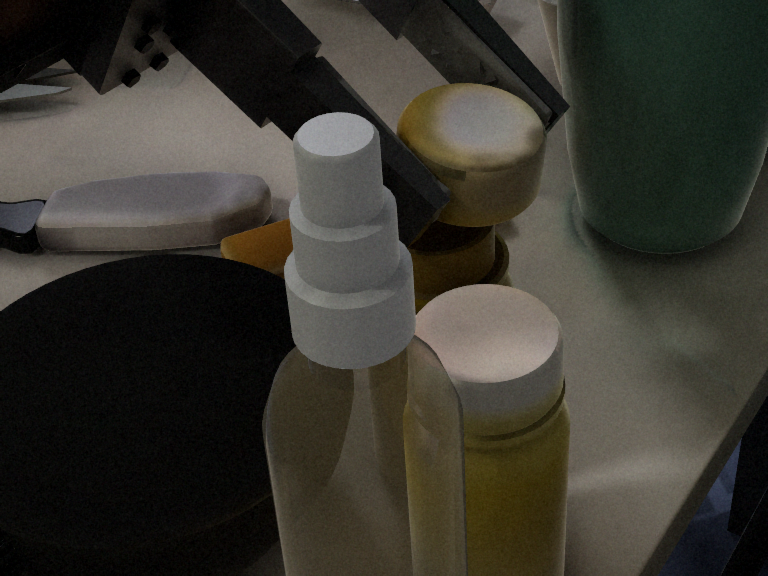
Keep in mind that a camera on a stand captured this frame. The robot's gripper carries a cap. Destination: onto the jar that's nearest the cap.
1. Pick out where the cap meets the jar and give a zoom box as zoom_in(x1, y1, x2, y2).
zoom_in(300, 40, 650, 390)
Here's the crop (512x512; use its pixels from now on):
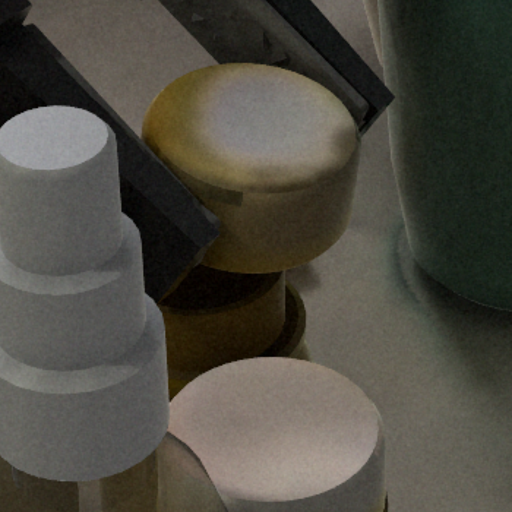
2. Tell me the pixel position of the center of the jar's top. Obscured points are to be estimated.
(197,260)
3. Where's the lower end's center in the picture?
(242,203)
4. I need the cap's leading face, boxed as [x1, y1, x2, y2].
[134, 134, 350, 276]
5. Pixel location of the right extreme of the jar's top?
(285,257)
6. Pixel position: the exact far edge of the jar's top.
(196,207)
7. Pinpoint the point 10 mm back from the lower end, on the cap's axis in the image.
(249,150)
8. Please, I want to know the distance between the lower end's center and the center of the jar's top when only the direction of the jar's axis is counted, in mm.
10.5 mm
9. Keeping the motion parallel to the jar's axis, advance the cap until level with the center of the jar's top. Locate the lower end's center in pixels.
(243,259)
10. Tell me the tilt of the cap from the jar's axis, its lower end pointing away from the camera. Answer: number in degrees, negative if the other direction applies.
5
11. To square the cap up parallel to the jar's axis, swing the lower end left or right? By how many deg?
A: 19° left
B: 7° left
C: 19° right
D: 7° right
D
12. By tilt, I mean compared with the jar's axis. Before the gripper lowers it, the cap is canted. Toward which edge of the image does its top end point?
Right
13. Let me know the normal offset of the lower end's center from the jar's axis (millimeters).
7.0 mm
